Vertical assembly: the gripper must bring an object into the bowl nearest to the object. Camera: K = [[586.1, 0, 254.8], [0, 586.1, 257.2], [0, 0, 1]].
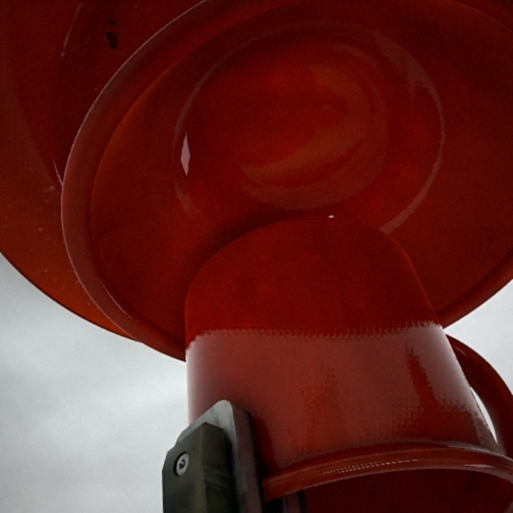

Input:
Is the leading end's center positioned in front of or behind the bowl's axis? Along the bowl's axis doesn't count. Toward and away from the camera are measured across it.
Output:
Behind
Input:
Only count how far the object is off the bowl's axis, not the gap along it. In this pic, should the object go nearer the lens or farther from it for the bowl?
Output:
Nearer
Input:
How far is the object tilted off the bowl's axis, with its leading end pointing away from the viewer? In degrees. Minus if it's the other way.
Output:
-0.5
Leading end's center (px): (298, 297)
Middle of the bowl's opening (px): (332, 229)
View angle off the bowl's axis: 45.7°
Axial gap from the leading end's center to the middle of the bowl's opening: 4.1 mm
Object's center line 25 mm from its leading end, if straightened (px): (314, 356)
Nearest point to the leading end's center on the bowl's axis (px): (335, 238)
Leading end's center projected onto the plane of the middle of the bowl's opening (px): (296, 288)
